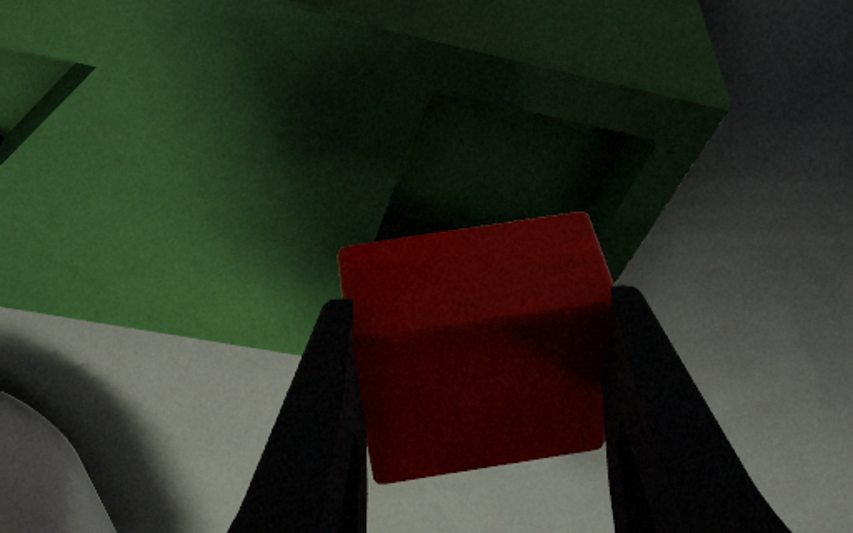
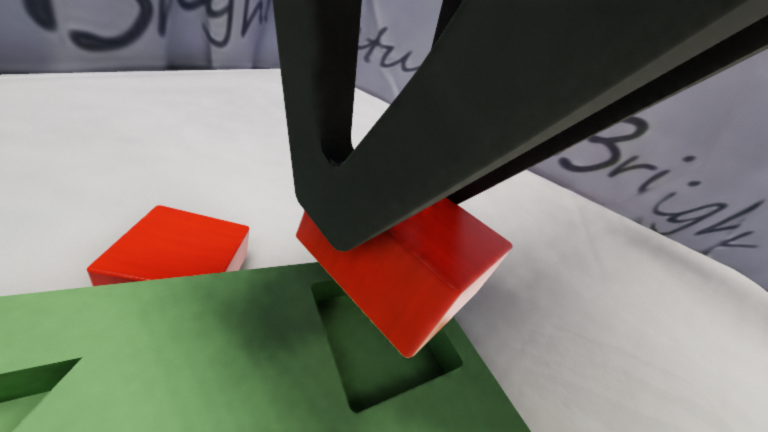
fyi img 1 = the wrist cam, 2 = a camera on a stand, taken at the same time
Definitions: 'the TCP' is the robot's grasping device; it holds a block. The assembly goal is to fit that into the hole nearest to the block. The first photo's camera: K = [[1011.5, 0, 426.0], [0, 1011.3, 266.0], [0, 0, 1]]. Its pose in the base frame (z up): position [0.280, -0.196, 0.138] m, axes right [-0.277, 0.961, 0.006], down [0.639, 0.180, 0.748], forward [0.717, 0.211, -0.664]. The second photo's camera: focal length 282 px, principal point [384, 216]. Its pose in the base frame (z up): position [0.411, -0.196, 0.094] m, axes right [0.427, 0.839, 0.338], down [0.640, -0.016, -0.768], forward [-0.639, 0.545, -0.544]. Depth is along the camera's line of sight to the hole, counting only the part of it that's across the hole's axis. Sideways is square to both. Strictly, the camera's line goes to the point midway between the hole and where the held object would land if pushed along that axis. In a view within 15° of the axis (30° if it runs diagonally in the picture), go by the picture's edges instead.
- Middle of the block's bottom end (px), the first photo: [467, 308]
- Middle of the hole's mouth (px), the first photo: [506, 199]
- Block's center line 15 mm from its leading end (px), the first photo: [488, 399]
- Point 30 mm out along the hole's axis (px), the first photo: [520, 359]
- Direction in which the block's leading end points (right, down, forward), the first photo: [-0.15, -0.72, 0.68]
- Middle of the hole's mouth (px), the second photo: [385, 323]
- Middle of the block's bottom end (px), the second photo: [392, 267]
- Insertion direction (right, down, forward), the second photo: [-0.34, 0.77, 0.54]
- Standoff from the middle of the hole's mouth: 23.7 mm
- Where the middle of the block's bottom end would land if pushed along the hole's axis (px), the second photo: [360, 326]
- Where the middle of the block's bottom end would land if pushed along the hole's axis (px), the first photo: [461, 186]
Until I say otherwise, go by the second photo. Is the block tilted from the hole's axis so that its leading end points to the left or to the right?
Left
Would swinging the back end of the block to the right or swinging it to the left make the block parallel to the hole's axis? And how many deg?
Left, 2°
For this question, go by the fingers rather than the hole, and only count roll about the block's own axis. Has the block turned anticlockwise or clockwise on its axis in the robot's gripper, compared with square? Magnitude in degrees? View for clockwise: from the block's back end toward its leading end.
Anticlockwise, 1°
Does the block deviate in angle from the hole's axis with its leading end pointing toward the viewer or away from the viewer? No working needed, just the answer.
Toward
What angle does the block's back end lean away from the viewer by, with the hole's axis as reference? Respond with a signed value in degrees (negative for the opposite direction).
8
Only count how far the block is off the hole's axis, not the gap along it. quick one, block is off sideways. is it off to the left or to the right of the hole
to the left
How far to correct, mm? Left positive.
-5.3 mm
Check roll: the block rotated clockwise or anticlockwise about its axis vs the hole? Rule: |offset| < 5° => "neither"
Anticlockwise
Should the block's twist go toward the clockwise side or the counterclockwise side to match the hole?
clockwise
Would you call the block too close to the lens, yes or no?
Yes
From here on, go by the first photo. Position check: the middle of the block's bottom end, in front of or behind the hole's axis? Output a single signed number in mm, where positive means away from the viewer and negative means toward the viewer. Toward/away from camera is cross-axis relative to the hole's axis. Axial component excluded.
-3.5
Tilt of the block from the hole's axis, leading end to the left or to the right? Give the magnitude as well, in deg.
Left, 8°
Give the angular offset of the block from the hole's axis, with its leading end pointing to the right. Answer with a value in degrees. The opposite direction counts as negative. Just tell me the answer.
-8
